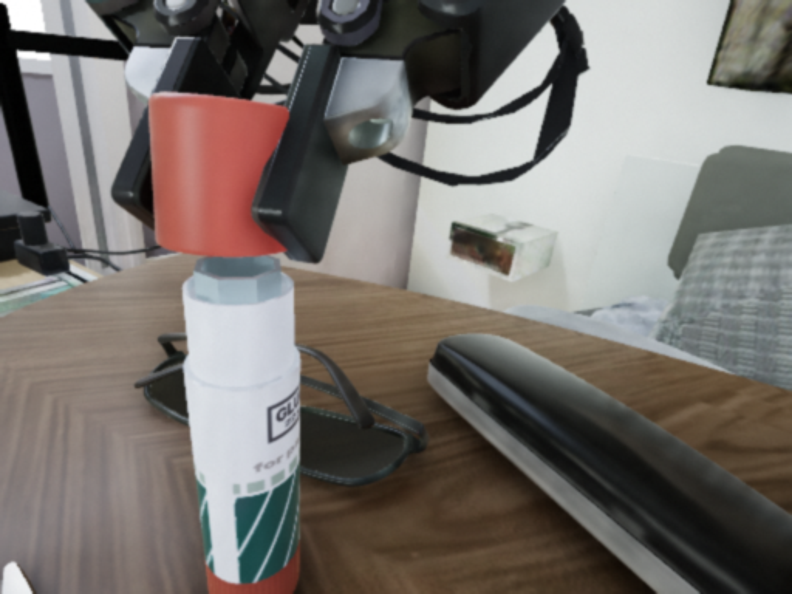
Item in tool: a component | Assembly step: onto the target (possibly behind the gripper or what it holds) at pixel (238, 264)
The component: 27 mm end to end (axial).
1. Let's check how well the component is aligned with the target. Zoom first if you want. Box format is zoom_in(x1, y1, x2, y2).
zoom_in(20, 40, 350, 370)
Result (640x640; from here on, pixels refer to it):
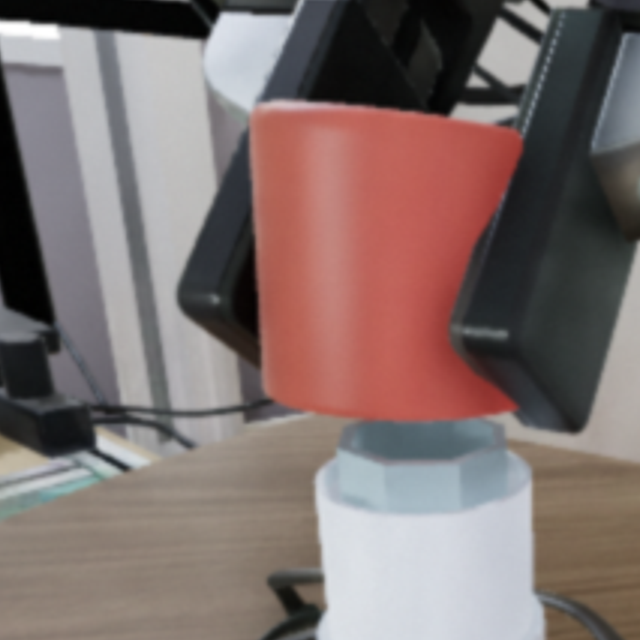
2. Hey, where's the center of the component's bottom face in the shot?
(405, 392)
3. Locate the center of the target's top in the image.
(424, 435)
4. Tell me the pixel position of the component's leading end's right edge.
(533, 394)
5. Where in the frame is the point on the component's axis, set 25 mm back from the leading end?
(401, 136)
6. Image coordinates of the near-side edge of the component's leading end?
(406, 422)
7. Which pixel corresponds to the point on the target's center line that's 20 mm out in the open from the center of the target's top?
(414, 253)
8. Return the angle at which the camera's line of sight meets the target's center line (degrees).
70 degrees
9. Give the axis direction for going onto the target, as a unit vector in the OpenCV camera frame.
[-0.08, 0.91, 0.40]
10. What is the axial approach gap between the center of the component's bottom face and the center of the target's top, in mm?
6.5 mm
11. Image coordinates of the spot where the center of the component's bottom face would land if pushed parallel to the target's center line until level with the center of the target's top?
(408, 449)
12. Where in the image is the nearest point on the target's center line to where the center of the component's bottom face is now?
(421, 380)
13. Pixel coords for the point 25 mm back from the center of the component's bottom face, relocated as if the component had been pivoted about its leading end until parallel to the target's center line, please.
(389, 135)
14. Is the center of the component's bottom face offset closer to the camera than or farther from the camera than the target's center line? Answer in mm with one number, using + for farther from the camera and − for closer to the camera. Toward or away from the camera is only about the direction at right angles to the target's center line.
-4.3
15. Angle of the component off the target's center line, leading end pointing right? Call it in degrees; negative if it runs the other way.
-2
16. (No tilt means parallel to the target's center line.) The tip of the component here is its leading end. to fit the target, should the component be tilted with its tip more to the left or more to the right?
right
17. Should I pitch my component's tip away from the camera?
Yes.
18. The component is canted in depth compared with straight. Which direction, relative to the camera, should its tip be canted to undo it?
Away from the camera
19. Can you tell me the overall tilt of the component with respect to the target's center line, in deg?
6 degrees
